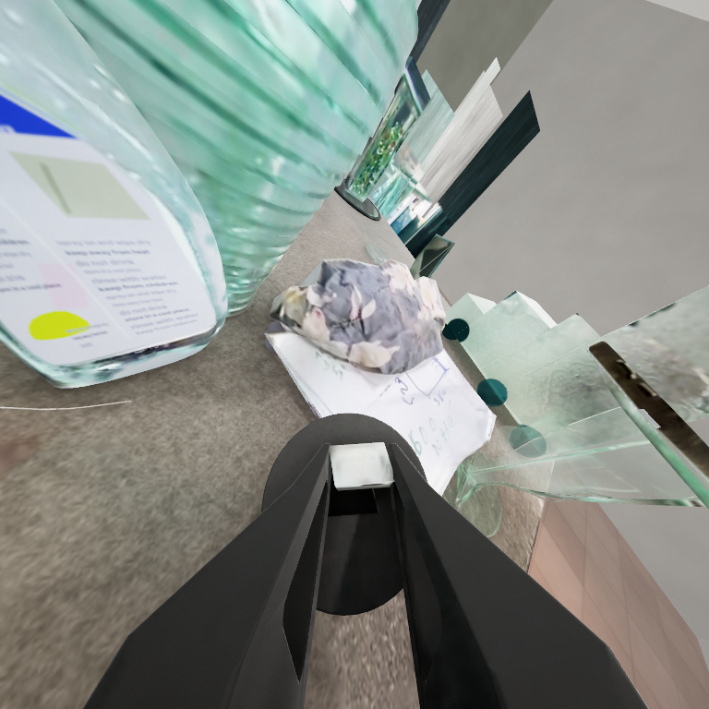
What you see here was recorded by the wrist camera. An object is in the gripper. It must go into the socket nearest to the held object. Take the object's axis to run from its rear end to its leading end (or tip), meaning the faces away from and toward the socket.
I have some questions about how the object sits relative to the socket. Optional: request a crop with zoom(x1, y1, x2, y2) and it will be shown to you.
zoom(250, 380, 420, 550)
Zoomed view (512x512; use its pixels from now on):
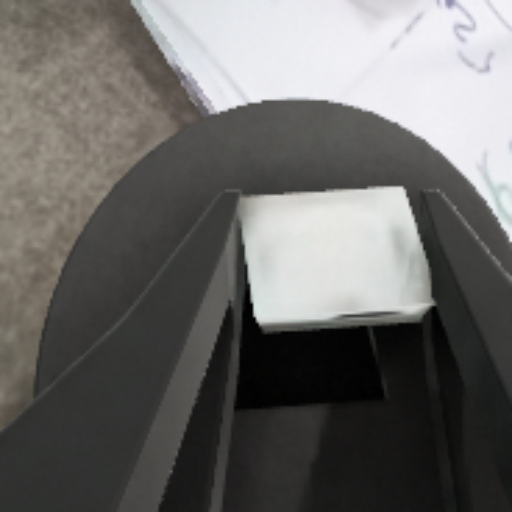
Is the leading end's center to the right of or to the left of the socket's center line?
Right
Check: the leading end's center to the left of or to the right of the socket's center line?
Right
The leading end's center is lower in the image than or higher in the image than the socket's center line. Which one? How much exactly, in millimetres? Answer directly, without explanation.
Higher, 9.0 mm
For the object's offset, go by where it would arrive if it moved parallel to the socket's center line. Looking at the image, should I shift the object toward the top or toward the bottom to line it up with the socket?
Shift it toward the bottom of the image.
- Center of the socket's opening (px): [288, 338]
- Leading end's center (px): [333, 272]
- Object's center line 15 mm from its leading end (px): [334, 251]
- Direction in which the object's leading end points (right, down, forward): [0.01, 0.60, 0.80]
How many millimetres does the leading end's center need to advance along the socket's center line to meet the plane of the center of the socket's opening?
Hard to tell from nearly end-on: roughly 0 to 7 mm. A side view would help.
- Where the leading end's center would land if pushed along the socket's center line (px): [333, 272]
